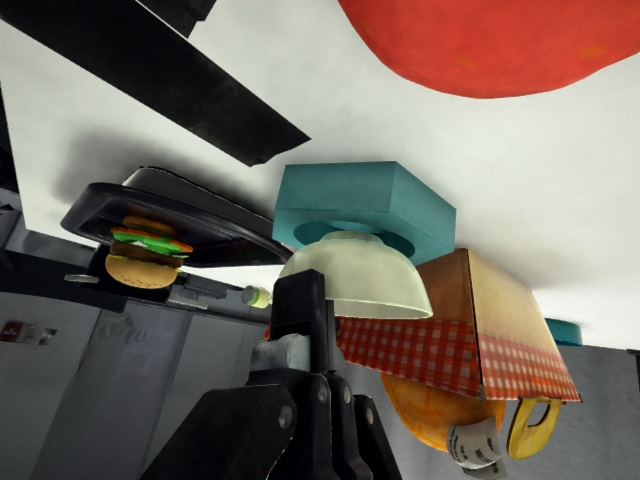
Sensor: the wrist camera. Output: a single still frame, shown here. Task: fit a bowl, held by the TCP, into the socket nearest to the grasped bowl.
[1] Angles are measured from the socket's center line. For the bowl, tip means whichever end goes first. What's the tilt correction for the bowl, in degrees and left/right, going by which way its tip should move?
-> 6° right
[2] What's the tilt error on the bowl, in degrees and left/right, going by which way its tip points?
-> 6° left
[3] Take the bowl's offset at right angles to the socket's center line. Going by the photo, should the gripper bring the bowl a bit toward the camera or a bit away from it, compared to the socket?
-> A bit away from the camera, 21.4 mm.
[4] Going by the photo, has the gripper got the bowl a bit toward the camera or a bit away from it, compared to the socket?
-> A bit toward the camera, 21.4 mm.
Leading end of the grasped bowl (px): (351, 240)
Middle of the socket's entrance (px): (352, 244)
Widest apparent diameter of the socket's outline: 123 px
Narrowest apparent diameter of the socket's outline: 37 px
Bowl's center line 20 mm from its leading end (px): (349, 276)
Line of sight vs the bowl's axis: 72°
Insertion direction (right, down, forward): [0.18, -0.94, 0.30]
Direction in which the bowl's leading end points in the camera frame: [0.09, -0.95, 0.31]
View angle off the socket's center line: 73°
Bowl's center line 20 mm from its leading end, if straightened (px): (346, 276)
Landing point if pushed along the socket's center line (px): (352, 233)
